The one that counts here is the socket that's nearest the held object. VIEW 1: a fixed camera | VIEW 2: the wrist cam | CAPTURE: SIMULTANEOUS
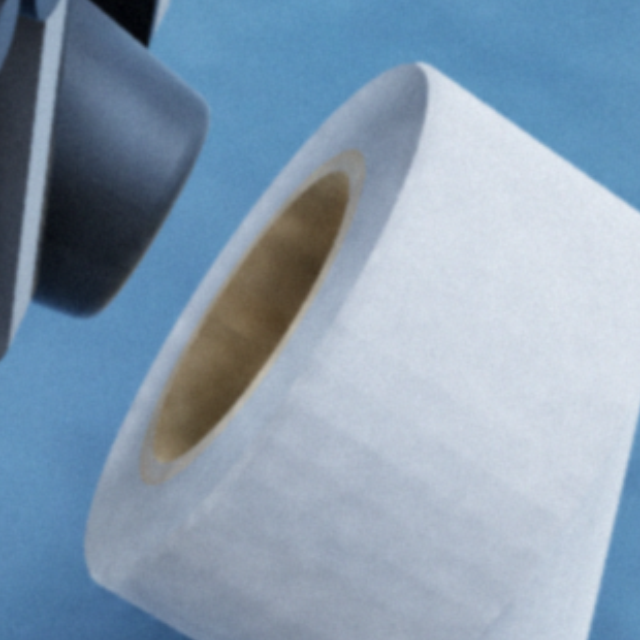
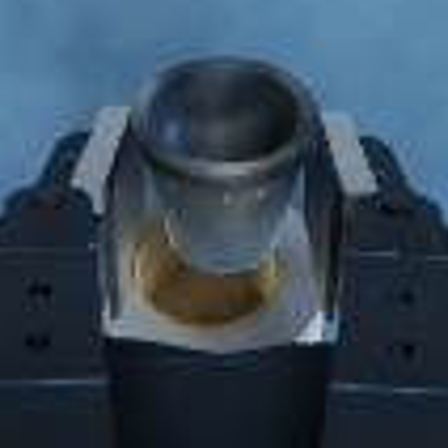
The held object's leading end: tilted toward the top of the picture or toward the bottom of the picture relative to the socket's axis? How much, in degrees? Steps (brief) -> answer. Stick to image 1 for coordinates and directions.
Leading end at (153, 216)
10 mm back along its center line: (44, 153)
If it were straight, that would be at (48, 148)
The difference has a component of 6.2 px toward the bottom of the picture
At about 12.51 px/mm, that's 6.2 / 12.51 = 0.5 mm
Its back end leans asin(0.5 / 10) = 3° that way, so its leading end points toward the top of the picture
Answer: up, 3°

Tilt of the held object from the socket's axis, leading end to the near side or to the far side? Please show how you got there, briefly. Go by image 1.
If it were straight, the held object would be seen about 81° from end-on
It's seen about 83° from end-on
Its back end leans 83 - 81 = 2° to the far side, so its leading end points to the near side
Answer: near side

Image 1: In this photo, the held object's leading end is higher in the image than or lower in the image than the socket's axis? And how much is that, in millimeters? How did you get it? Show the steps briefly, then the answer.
Leading end at (153, 216), socket at (249, 315)
Gap along the axis ≈ 10.6 mm
Pushed straight in, it lands at (260, 285)
Its miss has a component of 31.0 px toward the top of the picture
Scale that way ≈ 12.19 px/mm
Offset = 31.0 / 12.19 = 2.5 mm
Answer: higher, 2.5 mm

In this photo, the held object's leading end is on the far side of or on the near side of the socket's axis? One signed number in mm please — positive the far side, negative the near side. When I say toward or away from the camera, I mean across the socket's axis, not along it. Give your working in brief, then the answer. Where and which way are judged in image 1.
Image 1: leading end at (153, 216), socket at (249, 315)
Image 2: leading end at (223, 236), socket at (205, 268)
Let g be the gap along the axis, d the offset away from image 1's camera, and s the offset downward in image 1
s ≈ -2.5 mm
In image 1 it looks 10.9 mm out along the axis: 0.98 g + 0.22 d = 10.9
In image 2 it looks 3.6 mm across the axis (right is positive): 0.74 d - 0.67 s = 3.6
Solving: g = 10.5 mm, d = 2.6 mm
Answer: 2.6
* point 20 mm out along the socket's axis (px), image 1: (40, 181)
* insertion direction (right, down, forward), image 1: [0.80, 0.51, 0.30]
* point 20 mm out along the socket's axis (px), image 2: (204, 203)
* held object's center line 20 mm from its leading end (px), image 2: (224, 159)
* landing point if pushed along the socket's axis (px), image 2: (223, 268)
